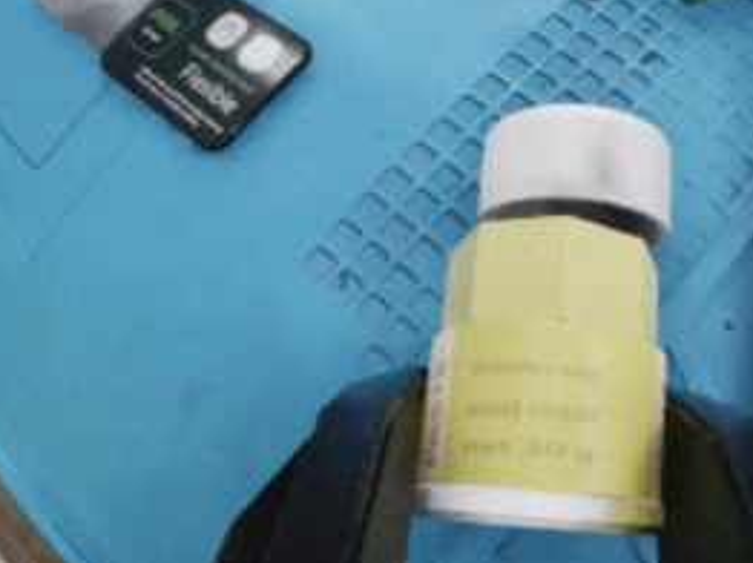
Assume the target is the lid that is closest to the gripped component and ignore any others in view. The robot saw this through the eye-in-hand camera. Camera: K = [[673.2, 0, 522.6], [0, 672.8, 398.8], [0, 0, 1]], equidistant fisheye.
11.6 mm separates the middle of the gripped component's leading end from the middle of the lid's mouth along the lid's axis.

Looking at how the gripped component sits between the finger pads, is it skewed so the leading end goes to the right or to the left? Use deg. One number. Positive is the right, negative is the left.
+1
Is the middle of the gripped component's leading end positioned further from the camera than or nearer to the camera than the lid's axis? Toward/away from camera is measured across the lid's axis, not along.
nearer
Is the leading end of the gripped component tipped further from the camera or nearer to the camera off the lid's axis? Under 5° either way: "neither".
further
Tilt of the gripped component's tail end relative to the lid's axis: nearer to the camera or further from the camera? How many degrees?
7° nearer
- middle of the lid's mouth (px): (573, 232)
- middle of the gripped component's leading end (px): (555, 261)
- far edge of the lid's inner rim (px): (570, 258)
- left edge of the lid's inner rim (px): (484, 227)
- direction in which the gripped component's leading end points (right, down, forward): [0.08, -0.98, 0.19]
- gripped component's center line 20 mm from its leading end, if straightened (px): (545, 398)
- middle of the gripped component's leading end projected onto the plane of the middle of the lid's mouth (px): (559, 188)
